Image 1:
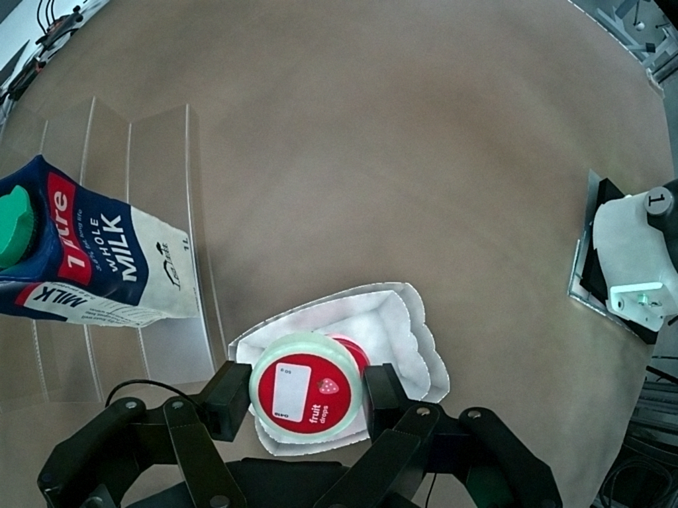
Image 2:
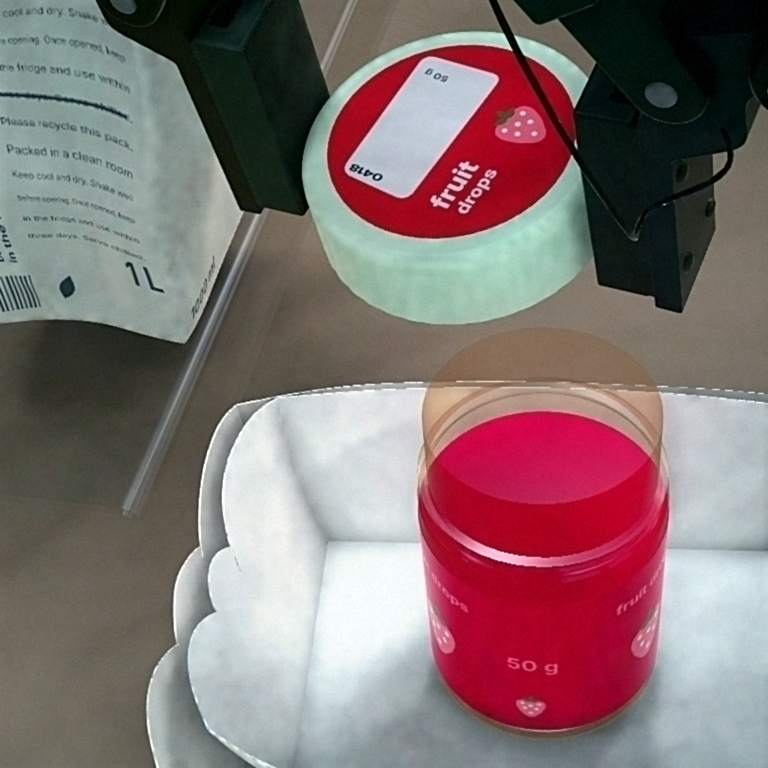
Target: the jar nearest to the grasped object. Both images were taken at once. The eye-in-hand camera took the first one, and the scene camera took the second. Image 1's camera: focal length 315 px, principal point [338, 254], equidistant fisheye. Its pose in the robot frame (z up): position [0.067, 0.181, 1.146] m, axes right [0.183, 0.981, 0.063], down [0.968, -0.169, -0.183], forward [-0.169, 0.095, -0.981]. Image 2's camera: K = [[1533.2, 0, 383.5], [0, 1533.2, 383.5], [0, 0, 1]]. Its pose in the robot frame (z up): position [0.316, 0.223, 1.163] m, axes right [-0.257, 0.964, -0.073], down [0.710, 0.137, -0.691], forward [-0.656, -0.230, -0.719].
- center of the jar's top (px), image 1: [337, 380]
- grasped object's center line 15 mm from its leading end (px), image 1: [305, 394]

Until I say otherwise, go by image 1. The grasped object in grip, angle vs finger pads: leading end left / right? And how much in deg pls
right, 0.5°

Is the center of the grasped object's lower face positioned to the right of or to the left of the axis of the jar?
left

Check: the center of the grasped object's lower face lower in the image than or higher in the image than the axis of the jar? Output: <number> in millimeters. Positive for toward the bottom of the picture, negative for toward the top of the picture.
-9

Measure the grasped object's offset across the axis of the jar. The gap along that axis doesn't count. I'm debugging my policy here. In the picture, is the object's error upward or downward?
Upward
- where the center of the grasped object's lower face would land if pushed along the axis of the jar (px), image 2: [473, 357]
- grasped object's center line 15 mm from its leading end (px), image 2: [453, 149]
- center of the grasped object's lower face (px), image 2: [466, 203]

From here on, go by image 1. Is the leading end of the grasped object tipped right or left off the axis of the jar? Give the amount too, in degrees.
right, 1.9°

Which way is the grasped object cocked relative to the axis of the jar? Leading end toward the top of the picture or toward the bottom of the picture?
up

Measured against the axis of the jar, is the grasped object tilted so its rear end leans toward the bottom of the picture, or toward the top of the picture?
down
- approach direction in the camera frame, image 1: [-0.06, 0.18, 0.98]
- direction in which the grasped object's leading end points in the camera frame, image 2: [0.20, 0.53, 0.82]
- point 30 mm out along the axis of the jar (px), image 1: [340, 391]
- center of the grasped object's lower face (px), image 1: [307, 381]
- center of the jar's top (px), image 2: [541, 410]
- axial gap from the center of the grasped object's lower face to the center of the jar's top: 41 mm
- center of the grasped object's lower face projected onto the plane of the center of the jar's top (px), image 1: [309, 367]
